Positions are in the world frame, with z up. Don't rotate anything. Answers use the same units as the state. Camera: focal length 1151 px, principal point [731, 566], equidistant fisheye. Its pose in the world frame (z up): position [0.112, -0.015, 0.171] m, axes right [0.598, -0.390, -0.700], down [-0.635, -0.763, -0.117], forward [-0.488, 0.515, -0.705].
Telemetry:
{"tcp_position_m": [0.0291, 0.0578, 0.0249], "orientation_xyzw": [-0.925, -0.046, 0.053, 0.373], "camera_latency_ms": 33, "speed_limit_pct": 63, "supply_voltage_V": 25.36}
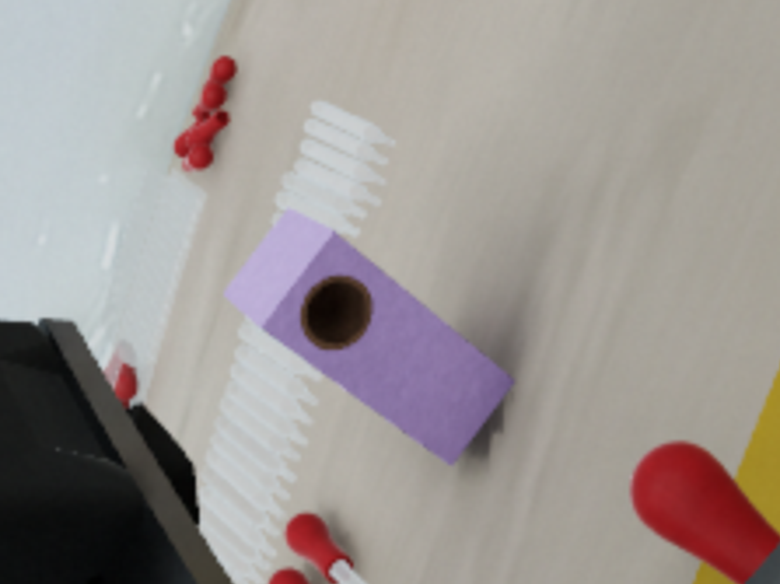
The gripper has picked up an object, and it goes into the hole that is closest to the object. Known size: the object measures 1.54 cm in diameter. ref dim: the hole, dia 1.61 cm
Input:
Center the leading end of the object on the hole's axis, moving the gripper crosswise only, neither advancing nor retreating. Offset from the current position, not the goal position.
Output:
[-0.0075, -0.0036, 0.0027]
